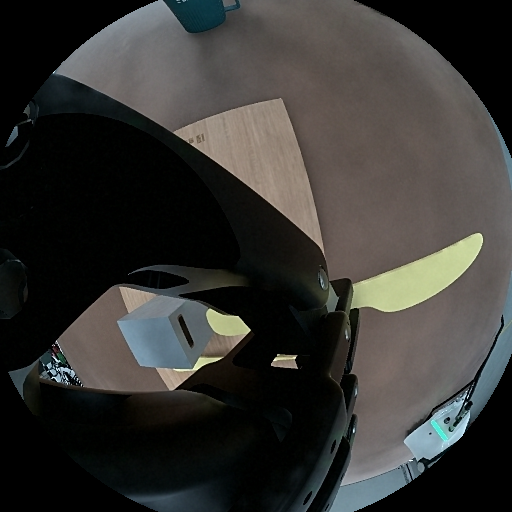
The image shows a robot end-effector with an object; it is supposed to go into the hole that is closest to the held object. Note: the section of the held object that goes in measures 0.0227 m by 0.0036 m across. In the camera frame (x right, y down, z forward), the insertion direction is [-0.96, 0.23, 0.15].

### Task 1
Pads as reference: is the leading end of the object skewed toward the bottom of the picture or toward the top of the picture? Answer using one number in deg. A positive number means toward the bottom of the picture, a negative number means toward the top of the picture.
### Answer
0

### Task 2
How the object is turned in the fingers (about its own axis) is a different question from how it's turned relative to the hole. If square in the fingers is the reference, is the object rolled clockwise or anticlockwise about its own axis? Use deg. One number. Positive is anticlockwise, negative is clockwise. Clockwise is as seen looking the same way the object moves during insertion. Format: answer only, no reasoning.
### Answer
2

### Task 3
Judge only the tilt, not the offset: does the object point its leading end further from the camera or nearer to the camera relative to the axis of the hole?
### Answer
Further

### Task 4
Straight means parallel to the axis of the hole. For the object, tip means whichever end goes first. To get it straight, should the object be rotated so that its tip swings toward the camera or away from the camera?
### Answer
Toward the camera

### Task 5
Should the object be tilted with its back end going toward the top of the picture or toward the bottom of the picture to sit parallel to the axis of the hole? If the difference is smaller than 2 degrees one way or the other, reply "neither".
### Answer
neither

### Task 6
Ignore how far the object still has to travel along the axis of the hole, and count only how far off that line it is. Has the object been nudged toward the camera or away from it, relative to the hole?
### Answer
Toward it

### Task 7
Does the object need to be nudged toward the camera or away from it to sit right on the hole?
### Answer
Away from it

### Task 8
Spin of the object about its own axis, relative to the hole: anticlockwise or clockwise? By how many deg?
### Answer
1 degree anticlockwise
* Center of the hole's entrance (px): [186, 331]
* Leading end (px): [209, 322]
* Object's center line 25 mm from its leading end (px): [240, 318]
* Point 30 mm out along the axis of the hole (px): [221, 328]
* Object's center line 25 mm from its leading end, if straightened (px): [244, 317]
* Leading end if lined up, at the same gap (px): [215, 328]
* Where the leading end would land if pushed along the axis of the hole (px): [179, 326]
